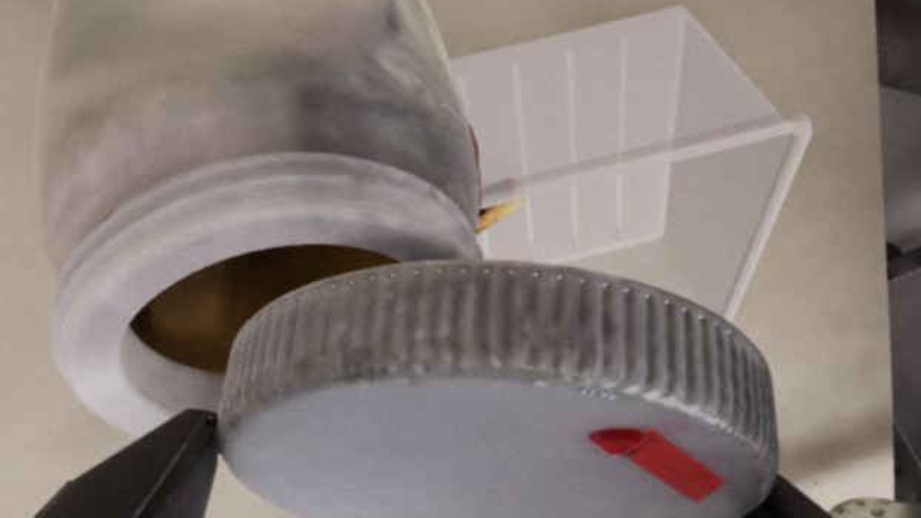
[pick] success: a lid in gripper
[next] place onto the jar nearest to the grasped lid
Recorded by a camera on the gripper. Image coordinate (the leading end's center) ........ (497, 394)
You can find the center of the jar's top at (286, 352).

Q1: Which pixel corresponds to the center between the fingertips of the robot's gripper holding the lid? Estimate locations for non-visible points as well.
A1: (496, 444)
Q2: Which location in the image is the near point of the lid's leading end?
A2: (493, 256)
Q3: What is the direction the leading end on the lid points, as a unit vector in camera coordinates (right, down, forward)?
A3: [0.06, -0.85, 0.53]
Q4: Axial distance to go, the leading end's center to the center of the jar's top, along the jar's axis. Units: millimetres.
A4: 12.2 mm
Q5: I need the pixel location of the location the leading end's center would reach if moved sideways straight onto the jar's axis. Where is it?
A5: (298, 456)
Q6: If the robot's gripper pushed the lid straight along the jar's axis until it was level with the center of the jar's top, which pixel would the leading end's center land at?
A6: (469, 294)
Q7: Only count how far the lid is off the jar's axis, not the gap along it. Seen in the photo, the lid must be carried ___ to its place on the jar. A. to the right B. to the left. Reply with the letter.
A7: B
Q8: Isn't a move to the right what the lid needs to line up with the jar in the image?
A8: No
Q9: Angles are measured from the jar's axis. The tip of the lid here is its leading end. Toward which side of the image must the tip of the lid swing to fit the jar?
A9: Left
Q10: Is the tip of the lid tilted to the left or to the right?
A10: The tip is tilted to the right.
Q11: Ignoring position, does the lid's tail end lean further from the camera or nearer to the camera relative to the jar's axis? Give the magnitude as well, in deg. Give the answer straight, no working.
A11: 6 degrees further
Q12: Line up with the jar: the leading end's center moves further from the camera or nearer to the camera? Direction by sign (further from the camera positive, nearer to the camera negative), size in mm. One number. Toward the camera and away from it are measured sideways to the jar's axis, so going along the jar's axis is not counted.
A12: 3.7
